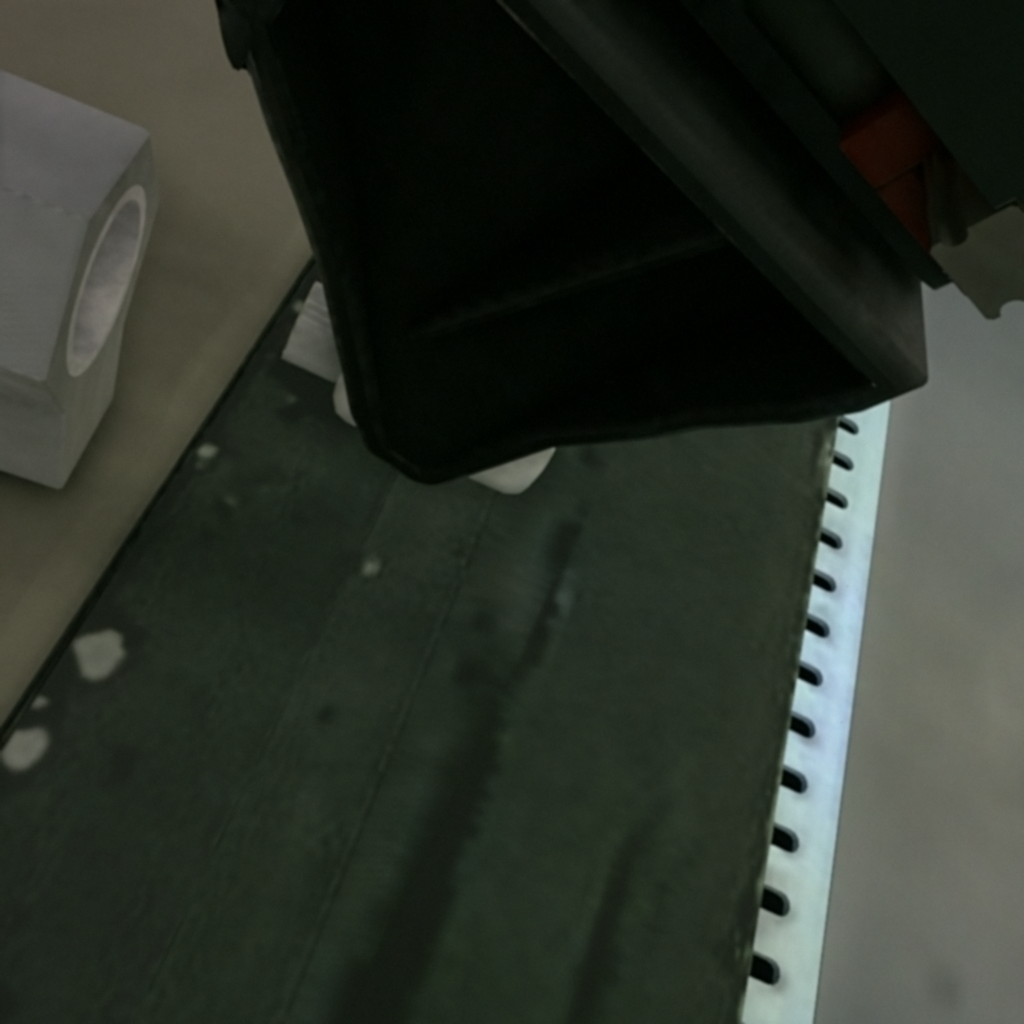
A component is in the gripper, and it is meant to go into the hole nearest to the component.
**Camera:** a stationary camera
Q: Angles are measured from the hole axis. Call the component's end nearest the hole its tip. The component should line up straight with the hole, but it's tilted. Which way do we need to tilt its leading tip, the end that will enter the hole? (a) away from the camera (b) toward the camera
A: a
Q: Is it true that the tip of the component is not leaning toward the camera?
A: No
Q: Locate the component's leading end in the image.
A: [298, 319]
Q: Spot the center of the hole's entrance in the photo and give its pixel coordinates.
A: [107, 281]
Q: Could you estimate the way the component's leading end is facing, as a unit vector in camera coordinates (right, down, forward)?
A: [-0.88, -0.39, -0.28]
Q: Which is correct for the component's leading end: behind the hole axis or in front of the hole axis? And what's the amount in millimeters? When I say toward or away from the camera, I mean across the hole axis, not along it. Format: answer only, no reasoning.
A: 2.7 mm in front
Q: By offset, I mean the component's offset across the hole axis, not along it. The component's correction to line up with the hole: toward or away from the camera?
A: Away
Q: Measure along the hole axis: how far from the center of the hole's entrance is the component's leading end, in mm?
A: 26.1 mm
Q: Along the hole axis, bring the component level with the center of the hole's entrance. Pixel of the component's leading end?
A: [114, 249]
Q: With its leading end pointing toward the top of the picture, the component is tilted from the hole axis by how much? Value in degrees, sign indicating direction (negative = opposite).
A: 5
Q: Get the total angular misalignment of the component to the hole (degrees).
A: 6
